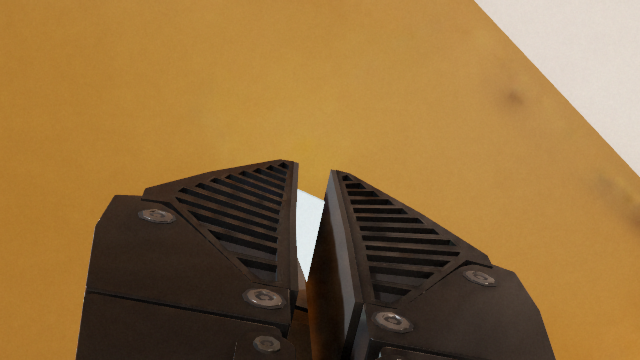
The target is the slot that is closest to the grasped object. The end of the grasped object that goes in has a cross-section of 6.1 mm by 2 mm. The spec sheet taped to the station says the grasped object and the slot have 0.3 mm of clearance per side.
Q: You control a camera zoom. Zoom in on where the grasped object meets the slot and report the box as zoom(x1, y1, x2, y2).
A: zoom(220, 140, 430, 350)
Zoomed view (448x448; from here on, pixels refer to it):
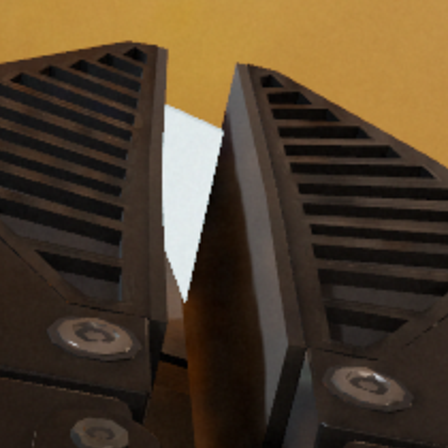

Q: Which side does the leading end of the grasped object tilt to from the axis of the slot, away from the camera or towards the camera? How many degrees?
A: Away, 4°

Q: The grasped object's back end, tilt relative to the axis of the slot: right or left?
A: Left

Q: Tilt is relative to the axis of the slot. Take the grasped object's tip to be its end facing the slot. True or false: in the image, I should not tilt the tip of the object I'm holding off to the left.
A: False
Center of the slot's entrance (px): (170, 359)
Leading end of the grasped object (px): (189, 310)
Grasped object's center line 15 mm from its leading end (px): (176, 174)
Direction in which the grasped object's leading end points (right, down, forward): [0.09, 0.97, 0.22]
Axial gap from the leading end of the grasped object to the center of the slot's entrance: 6 mm
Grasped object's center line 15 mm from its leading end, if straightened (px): (234, 179)
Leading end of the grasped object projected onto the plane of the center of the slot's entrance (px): (172, 360)
